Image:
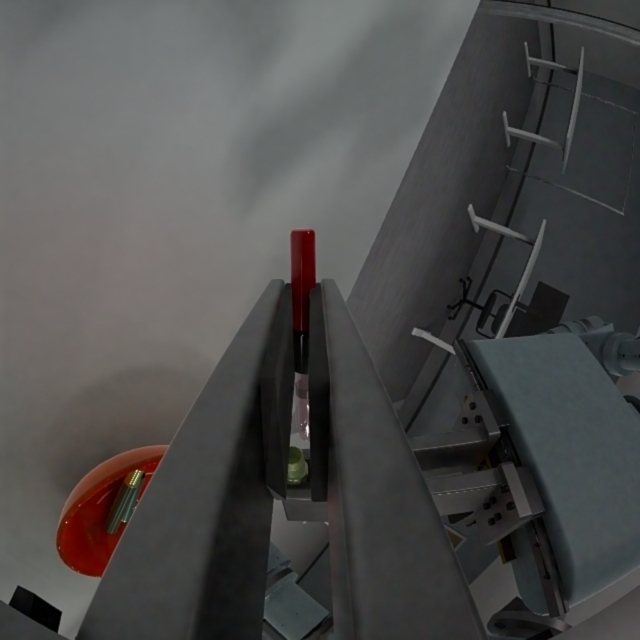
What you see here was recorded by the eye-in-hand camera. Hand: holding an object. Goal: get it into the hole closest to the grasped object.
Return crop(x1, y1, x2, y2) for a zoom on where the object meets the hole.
crop(240, 340, 360, 460)
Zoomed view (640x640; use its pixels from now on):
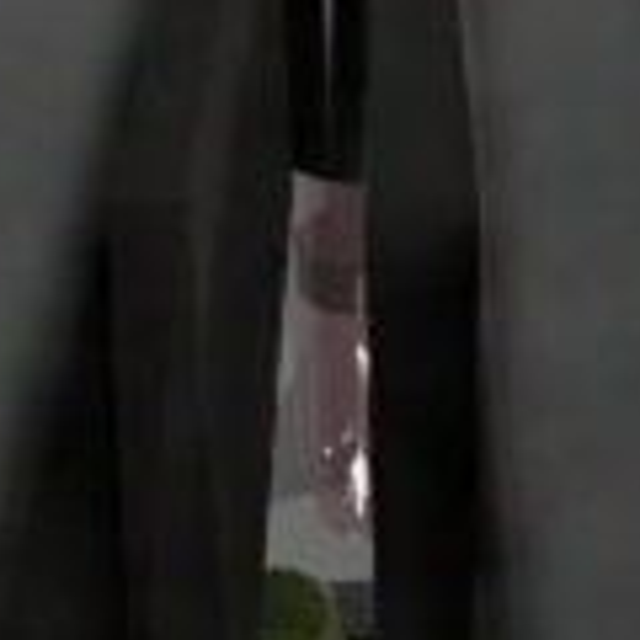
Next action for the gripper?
Swing the object's back end 11.7 degrees toward the viewer, pivoting on its leading end. Shift the object 6.0 mm to the left and 5.9 mm toward the viewer. Then slide it straight in.
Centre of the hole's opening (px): (275, 613)
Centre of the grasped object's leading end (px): (357, 508)
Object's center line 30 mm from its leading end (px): (347, 139)
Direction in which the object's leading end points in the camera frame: [0.00, 0.90, 0.43]
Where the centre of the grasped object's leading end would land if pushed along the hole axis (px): (358, 534)
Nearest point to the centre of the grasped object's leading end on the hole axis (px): (272, 588)
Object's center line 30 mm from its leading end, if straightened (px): (349, 210)
